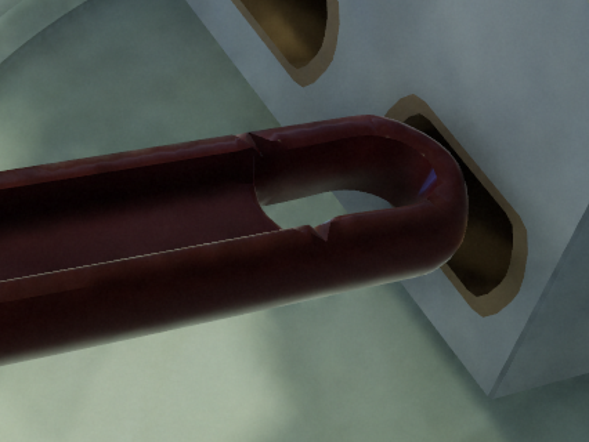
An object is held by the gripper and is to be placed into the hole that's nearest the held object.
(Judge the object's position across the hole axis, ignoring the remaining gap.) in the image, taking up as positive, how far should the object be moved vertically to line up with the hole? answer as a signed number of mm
-2 mm

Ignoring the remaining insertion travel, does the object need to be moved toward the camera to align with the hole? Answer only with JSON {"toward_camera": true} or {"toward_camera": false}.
{"toward_camera": false}

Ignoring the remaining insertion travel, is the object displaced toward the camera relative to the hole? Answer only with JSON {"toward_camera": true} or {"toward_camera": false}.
{"toward_camera": true}
